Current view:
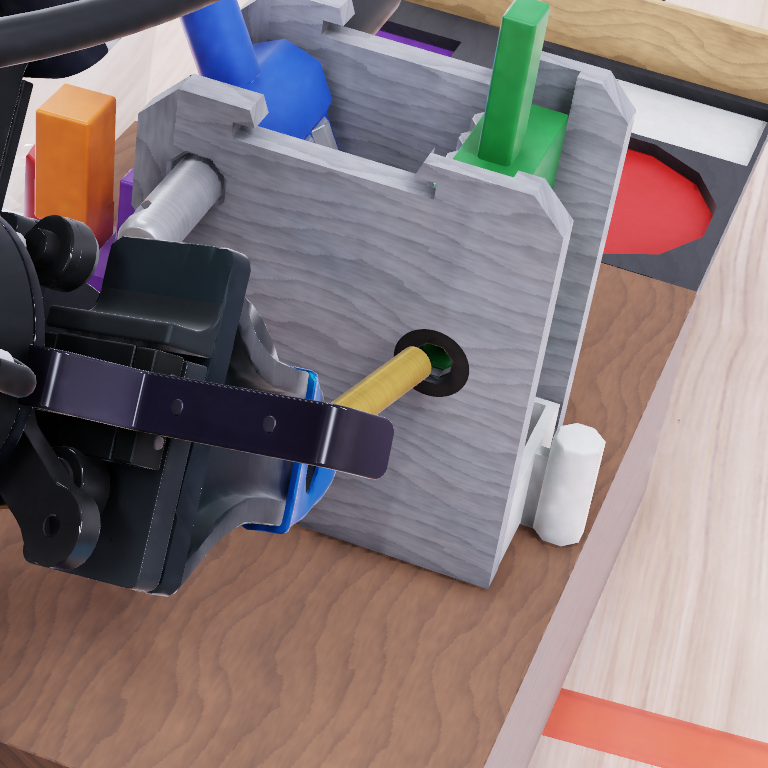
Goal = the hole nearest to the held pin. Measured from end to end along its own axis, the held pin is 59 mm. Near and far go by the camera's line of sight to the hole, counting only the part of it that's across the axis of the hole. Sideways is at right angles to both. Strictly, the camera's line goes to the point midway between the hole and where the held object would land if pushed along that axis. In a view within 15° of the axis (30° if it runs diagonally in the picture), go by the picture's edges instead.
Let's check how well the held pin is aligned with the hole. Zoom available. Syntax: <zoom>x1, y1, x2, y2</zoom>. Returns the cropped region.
<zoom>300, 260, 490, 450</zoom>
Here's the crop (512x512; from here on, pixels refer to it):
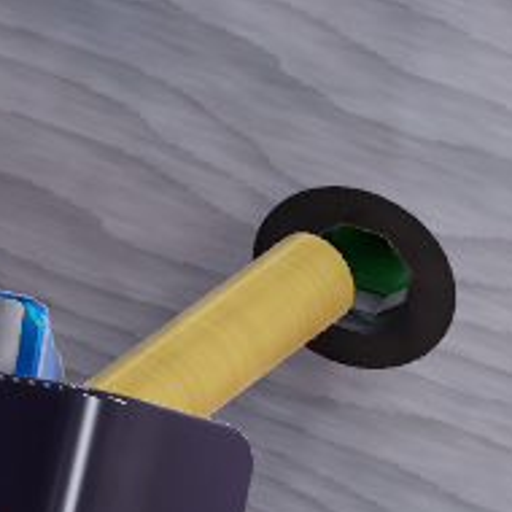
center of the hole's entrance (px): [355, 277]
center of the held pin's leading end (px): [318, 273]
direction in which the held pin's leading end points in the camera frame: [0.59, -0.43, 0.68]
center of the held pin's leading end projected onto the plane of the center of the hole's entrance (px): [341, 238]
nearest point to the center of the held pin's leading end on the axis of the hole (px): [332, 312]

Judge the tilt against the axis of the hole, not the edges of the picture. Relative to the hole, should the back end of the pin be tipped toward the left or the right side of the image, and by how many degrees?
Toward the right side, 14 degrees

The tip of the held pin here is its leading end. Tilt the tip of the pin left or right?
Left

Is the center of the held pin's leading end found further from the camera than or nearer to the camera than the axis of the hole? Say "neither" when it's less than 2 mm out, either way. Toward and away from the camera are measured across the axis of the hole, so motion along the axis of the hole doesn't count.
nearer

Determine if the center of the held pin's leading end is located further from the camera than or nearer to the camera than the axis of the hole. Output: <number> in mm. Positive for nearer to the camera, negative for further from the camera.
+3
